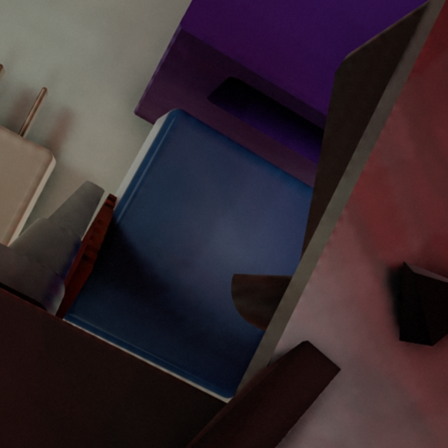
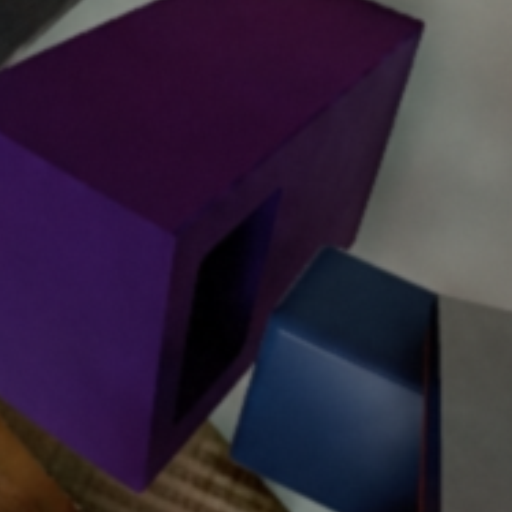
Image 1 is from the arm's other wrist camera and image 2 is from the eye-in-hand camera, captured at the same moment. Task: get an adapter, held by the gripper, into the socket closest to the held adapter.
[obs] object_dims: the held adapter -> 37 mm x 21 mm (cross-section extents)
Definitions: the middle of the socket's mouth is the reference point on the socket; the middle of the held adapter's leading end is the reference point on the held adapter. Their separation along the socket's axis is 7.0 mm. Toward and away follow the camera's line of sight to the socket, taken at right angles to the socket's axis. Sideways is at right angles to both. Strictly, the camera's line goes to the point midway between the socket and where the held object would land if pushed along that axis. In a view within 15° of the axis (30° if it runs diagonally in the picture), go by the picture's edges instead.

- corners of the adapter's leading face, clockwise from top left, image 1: [165, 111], [180, 100], [342, 197], [304, 194]
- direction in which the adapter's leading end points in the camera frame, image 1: [0.48, -0.87, 0.03]
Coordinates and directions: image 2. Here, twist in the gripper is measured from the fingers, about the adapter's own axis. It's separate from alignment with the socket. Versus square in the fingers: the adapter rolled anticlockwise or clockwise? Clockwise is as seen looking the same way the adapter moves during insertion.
clockwise
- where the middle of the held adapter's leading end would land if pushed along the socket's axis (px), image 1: [265, 122]
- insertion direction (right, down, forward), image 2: [-0.87, -0.40, 0.28]
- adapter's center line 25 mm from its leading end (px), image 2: [407, 418]
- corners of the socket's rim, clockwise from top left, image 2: [199, 260], [284, 181], [243, 350], [171, 431]
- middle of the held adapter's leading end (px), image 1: [249, 152]
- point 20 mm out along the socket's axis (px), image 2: [339, 374]
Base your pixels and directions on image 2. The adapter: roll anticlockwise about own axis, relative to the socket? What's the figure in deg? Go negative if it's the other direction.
-2
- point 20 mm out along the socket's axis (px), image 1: [255, 227]
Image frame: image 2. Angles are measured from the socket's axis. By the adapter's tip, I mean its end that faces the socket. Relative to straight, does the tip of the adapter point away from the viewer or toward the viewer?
toward
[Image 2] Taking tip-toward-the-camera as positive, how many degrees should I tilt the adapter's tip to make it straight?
-3 degrees
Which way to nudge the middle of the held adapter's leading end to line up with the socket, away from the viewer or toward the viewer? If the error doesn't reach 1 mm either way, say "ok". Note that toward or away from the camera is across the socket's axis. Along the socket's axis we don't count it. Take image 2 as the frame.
toward
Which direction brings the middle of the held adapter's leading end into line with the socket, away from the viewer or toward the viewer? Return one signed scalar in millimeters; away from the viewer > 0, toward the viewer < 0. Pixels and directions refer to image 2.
-7.9
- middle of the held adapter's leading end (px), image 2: [266, 351]
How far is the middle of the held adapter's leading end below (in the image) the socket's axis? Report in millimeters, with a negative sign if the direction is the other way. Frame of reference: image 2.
2.1
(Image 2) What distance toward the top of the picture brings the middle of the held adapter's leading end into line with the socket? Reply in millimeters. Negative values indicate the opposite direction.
2.1
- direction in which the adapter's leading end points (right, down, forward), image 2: [-0.89, -0.39, 0.23]
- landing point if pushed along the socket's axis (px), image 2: [230, 330]
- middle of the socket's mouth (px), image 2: [225, 312]
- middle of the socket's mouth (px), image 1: [302, 138]
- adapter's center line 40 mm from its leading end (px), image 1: [151, 328]
